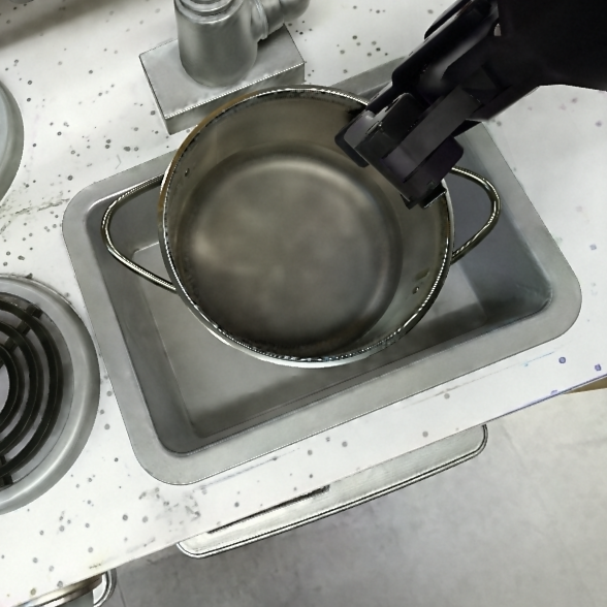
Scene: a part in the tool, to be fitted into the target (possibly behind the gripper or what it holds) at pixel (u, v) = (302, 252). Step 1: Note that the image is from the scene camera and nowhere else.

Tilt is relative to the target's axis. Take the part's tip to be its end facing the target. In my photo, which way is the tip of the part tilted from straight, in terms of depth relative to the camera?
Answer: Away from the camera

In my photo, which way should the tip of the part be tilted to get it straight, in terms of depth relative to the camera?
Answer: Toward the camera

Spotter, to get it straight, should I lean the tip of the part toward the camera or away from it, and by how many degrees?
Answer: Toward the camera, 3°

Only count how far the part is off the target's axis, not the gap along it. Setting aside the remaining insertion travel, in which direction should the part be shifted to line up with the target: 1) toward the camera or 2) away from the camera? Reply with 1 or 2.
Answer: 2

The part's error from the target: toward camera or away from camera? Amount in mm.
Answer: Toward camera, 6.5 mm.

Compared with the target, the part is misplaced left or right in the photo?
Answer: Left

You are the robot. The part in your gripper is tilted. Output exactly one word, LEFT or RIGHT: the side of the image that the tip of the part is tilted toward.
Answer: LEFT
